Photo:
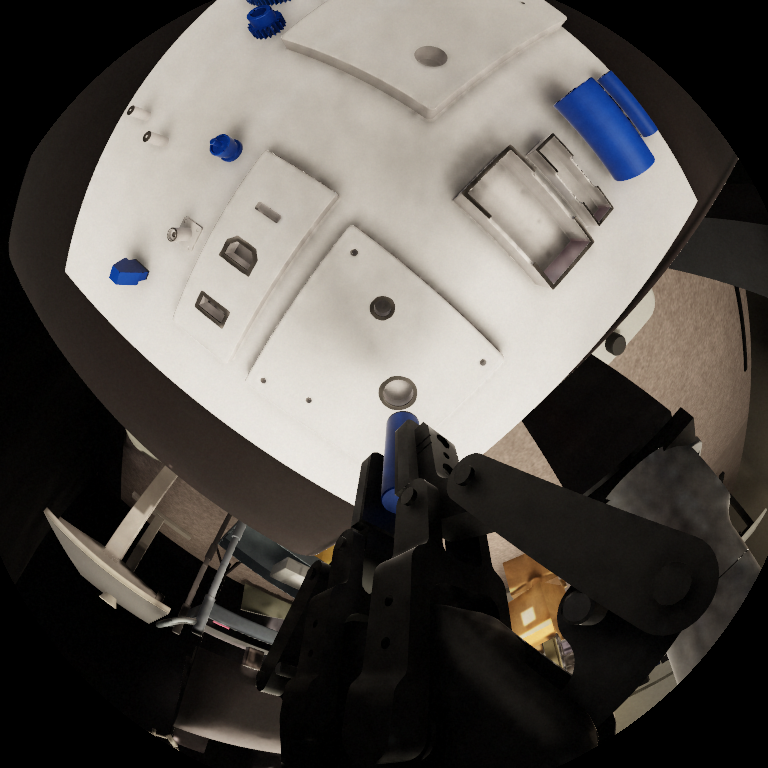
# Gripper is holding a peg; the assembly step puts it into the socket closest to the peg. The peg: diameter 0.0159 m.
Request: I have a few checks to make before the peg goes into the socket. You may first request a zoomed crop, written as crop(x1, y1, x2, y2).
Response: crop(350, 370, 450, 470)
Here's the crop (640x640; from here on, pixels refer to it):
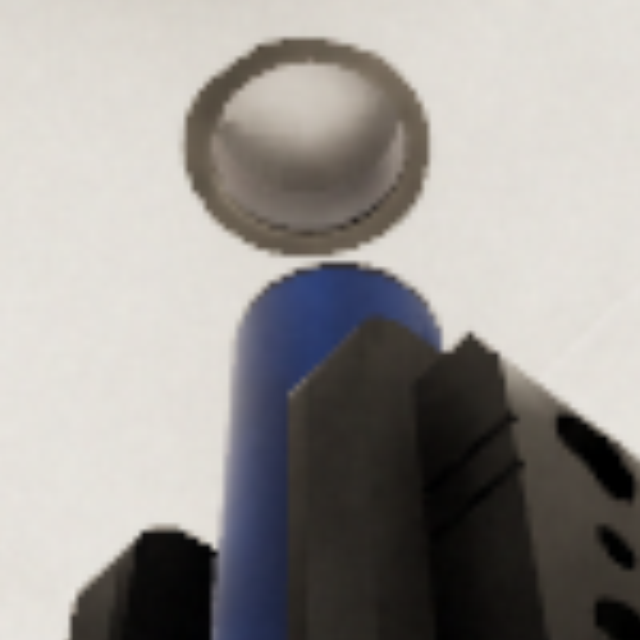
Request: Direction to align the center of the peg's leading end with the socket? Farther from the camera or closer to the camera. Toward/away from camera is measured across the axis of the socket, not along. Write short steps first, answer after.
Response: Leading end at [338, 348], socket at [309, 150]
Gap along the axis ≈ 28.3 mm
Pushed straight in, it lands at [329, 173]
Its miss has a component of 23.0 px farther from the camera
Scale that way ≈ 9.97 px/mm
Offset = 23.0 / 9.97 = 2.3 mm
Final answer: closer
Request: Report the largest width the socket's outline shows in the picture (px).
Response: 193 px
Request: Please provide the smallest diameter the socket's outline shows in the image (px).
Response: 169 px
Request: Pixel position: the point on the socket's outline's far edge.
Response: [313, 235]
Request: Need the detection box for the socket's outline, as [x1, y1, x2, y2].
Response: [213, 64, 404, 233]
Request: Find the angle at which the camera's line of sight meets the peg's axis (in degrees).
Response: 34°
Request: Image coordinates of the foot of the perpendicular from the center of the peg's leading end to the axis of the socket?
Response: [314, 323]
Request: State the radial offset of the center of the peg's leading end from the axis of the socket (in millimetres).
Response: 2.9 mm
